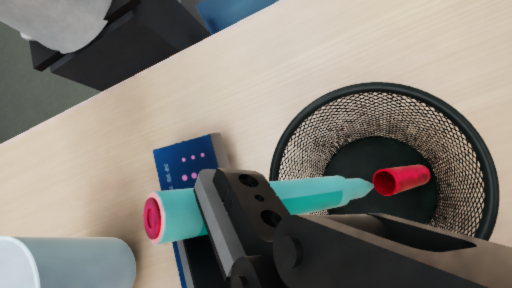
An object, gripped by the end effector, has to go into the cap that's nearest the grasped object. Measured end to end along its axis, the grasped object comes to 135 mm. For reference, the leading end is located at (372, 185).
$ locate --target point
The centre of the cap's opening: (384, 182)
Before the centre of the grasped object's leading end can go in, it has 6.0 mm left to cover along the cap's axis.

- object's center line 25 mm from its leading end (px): (349, 189)
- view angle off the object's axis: 28.3°
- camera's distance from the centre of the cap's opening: 19.2 cm
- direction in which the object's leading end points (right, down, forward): [0.76, 0.02, 0.65]
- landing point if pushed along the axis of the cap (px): (377, 184)
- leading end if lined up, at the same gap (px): (378, 183)
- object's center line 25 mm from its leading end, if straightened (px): (345, 191)
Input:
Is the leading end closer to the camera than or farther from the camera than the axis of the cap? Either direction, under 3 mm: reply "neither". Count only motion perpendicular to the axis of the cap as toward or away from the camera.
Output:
farther
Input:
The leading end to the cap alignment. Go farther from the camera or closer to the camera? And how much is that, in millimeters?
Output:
4.9 mm closer
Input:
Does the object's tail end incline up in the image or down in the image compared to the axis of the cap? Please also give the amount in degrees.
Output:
2.2° up
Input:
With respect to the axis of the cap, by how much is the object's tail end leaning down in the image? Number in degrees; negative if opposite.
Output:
-2.2
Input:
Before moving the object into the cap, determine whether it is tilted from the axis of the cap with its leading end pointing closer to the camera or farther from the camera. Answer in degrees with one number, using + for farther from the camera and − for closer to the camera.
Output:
6.6
